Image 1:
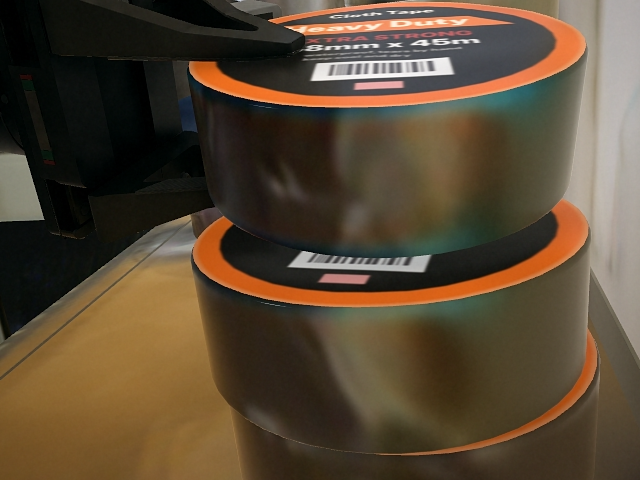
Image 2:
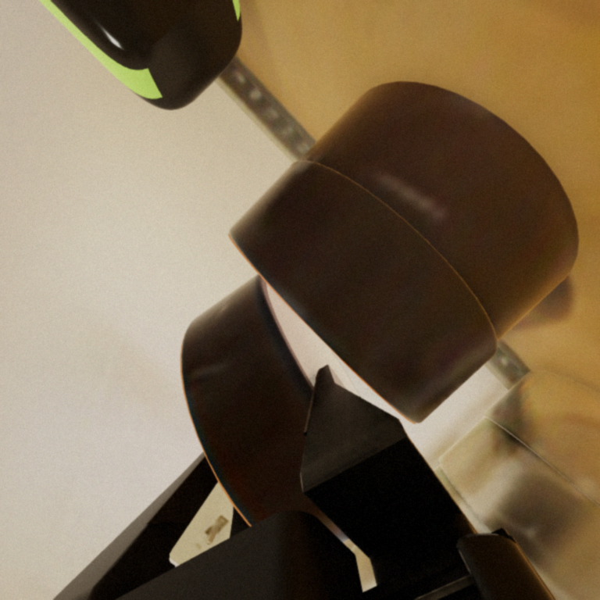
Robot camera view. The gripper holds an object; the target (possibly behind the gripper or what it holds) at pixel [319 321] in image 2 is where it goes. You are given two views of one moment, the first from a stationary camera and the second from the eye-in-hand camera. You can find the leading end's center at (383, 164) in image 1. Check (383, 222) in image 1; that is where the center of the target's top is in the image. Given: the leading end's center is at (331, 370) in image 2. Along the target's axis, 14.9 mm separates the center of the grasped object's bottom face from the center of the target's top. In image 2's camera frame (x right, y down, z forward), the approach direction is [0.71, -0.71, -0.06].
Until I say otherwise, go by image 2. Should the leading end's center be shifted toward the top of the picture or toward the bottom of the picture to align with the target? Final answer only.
up

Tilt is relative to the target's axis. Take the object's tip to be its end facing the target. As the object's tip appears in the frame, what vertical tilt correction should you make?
Tip tilted up

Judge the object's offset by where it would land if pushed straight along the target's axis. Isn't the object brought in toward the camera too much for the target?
No

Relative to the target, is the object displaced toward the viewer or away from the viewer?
Away from the viewer
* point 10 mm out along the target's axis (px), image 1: (381, 194)
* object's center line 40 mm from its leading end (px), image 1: (379, 56)
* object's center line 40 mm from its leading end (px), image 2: (272, 407)
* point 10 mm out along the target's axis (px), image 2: (307, 334)
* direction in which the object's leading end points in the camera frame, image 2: [0.82, -0.56, -0.10]
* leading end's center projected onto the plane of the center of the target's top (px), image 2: (350, 351)
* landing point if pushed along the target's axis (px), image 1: (385, 202)

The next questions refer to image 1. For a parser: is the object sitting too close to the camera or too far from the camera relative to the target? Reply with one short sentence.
It is too far from the camera.

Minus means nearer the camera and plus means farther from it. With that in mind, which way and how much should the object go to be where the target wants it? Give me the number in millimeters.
-23.8 mm
